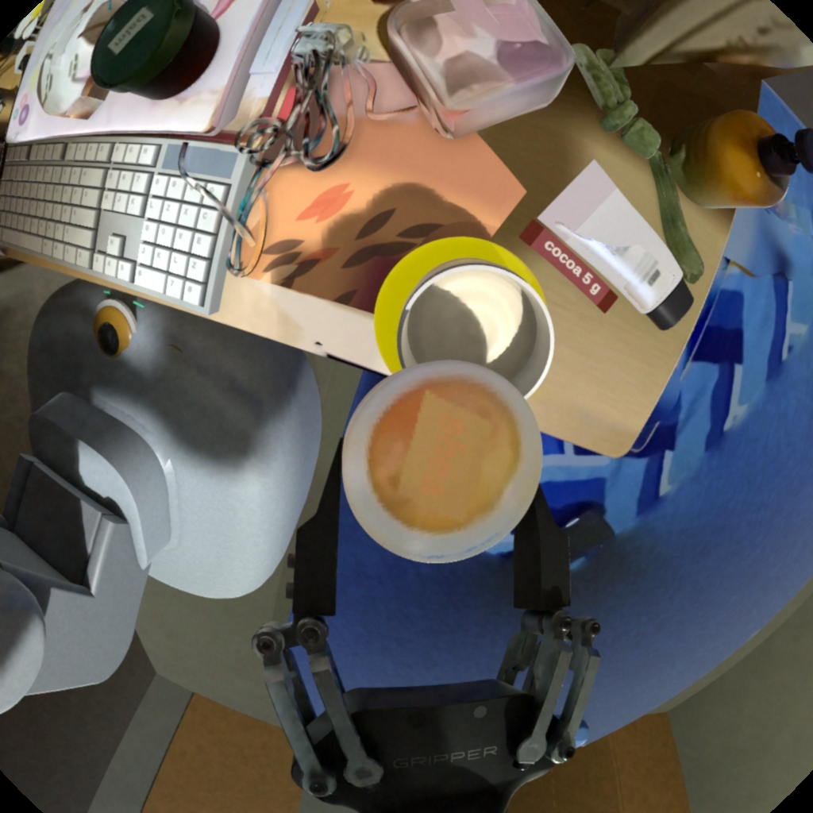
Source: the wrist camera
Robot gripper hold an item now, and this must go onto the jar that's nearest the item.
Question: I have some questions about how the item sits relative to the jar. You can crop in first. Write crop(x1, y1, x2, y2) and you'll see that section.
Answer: crop(290, 190, 740, 640)
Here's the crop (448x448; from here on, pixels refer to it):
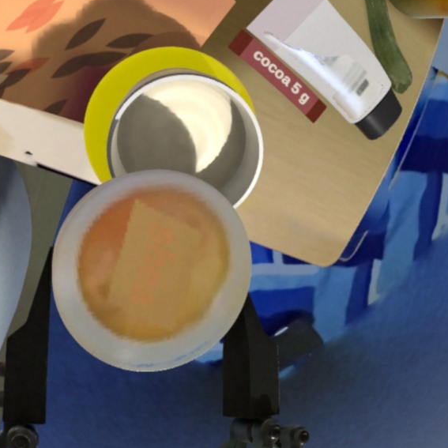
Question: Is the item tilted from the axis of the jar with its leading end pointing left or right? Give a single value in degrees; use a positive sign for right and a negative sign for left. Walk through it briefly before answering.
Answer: Leading end at (148, 267)
10 mm back along its center line: (155, 273)
If it were straight, that would be at (147, 282)
The difference has a component of 9.1 px right
At about 2.95 px/mm, that's 9.1 / 2.95 = 3.1 mm
Its rear end leans asin(3.1 / 10) = 18° that way, so its leading end points left
So: -18
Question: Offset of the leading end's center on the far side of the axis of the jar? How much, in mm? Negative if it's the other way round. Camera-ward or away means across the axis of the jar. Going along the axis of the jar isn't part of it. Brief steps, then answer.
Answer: Leading end at (148, 267), jar at (186, 155)
Gap along the axis ≈ 25.4 mm
Pushed straight on, it lands at (149, 235)
Its miss has a component of 77.5 px away from the camera
Scale that way ≈ 2.31 px/mm
Offset = 77.5 / 2.31 = 33.5 mm
So: 33.5
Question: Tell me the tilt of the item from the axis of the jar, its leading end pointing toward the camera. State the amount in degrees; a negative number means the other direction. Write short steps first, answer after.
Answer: Leading end at (148, 267)
10 mm back along its center line: (155, 273)
If it were straight, that would be at (147, 282)
The difference has a component of 7.5 px toward the camera
At about 2.45 px/mm, that's 7.5 / 2.45 = 3.1 mm
Its rear end leans asin(3.1 / 10) = 18° that way, so its leading end points away from the camera
So: -18
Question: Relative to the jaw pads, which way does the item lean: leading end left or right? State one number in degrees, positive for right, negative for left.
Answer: 0
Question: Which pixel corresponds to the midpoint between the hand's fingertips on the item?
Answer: (147, 248)
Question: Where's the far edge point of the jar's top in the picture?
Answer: (190, 227)
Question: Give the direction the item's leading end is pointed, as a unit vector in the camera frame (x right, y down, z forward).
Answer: [-0.18, -0.07, 0.98]
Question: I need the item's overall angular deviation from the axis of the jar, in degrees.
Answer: 26 deg
